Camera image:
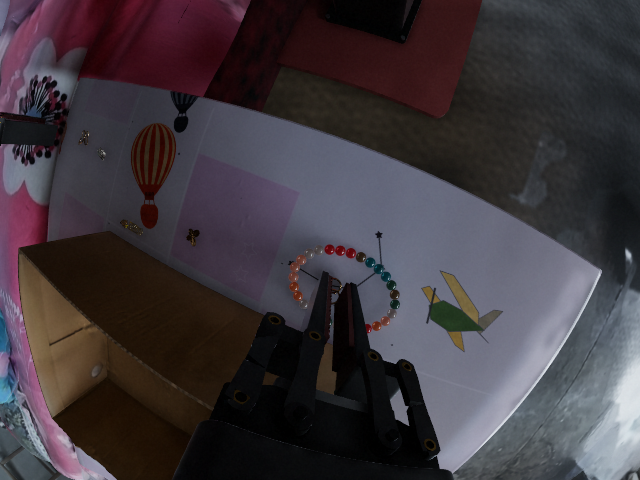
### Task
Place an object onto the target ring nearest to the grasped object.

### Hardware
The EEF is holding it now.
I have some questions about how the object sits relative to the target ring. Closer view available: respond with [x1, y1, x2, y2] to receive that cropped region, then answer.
[280, 250, 380, 350]
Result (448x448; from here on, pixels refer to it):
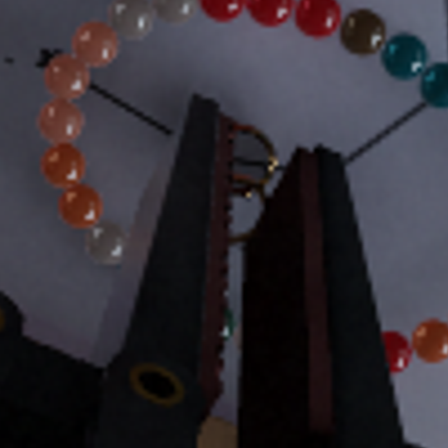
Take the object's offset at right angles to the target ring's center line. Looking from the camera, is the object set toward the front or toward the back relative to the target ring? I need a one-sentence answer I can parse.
It is set toward the back.
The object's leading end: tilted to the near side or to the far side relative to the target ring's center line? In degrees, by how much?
Can't tell exactly from this view: somewhere between 32.0° to the near side and 11.0° to the far side. I'd look again from closer, or from another side.
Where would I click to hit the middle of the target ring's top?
(238, 164)
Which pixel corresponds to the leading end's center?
(228, 205)
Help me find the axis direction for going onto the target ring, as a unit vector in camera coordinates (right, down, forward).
[0.17, -0.15, 0.97]
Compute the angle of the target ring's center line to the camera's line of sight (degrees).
19.2
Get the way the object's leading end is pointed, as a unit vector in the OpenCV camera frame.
[0.04, -0.29, 0.96]
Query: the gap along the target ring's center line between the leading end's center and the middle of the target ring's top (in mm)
11
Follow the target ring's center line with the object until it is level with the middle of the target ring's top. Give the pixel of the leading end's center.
(237, 183)
